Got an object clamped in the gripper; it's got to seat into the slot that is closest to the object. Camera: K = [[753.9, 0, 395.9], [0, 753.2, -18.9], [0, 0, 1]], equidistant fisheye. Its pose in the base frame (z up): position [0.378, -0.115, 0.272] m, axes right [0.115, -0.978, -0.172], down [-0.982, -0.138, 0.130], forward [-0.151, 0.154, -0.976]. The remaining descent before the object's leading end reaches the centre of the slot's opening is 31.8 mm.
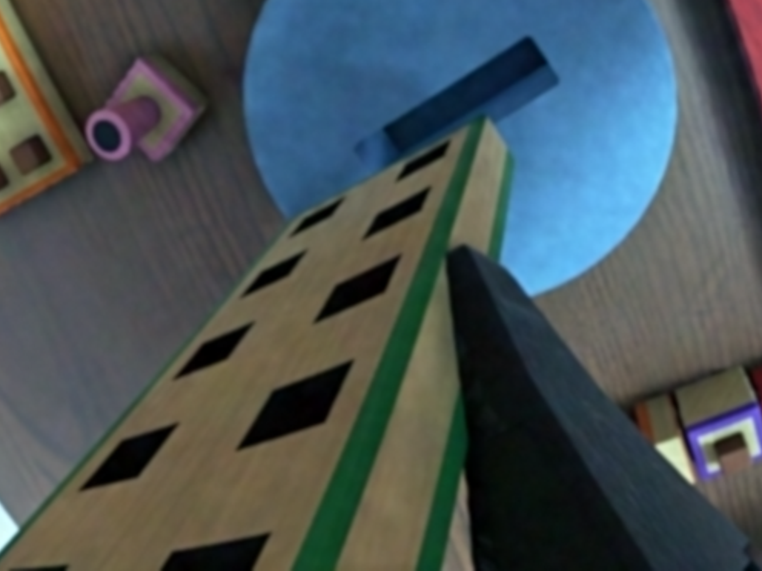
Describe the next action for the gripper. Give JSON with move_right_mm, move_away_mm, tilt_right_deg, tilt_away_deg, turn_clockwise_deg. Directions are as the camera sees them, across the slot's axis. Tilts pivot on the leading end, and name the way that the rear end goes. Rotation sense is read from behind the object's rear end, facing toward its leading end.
{"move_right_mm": 6.8, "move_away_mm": -15.0, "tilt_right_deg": 2, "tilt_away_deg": 1, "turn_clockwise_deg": -2}
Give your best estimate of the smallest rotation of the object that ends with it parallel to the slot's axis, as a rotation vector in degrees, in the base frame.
[2, -2, 0]
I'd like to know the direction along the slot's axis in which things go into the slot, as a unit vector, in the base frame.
[0.00, 0.00, -1.00]
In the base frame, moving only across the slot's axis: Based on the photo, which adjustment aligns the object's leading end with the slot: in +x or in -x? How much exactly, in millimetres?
+x, 13 mm
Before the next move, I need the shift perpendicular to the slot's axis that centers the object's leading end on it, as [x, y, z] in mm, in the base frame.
[13.3, -9.8, 0.0]
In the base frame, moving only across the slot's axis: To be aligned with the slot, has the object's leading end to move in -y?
Yes
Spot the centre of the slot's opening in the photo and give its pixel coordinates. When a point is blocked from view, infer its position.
(453, 116)
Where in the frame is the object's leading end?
(398, 192)
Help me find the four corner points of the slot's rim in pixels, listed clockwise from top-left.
(351, 146), (529, 33), (562, 82), (383, 191)
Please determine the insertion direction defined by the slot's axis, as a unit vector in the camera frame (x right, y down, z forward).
[0.17, -0.13, 0.98]
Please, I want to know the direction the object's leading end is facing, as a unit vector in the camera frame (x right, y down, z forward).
[0.20, -0.10, 0.98]
